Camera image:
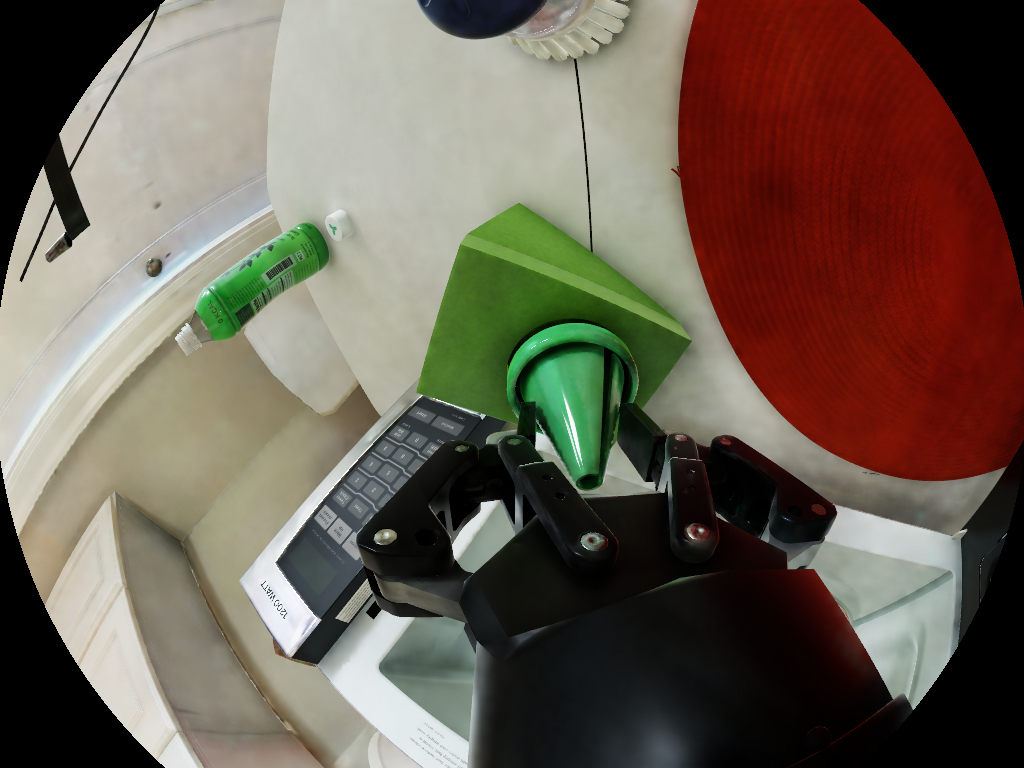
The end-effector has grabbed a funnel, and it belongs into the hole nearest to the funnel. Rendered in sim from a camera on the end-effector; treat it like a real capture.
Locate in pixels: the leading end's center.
x=571, y=380
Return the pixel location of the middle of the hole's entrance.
x=568, y=374
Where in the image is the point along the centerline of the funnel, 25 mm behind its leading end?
x=577, y=410
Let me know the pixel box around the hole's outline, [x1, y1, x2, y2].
[507, 318, 629, 419]
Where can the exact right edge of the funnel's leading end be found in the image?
x=634, y=370
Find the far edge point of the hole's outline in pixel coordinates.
x=575, y=418
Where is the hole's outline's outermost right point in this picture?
x=629, y=364
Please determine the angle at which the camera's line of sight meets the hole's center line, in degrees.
36
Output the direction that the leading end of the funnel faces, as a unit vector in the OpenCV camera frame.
[0.02, -0.59, 0.80]
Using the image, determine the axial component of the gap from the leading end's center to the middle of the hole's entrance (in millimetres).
10.6
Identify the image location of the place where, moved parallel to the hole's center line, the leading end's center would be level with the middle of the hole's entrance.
x=570, y=369
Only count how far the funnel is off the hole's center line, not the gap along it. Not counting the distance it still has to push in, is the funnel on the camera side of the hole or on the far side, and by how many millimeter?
On the camera side, 3.2 mm.
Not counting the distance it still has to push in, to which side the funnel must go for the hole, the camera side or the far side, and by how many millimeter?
To the far side, 3.2 mm.
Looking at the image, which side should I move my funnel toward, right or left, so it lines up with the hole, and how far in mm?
Left, 1.1 mm
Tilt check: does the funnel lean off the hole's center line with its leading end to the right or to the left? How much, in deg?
1 degree left
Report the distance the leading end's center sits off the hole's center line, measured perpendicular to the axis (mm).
3.4
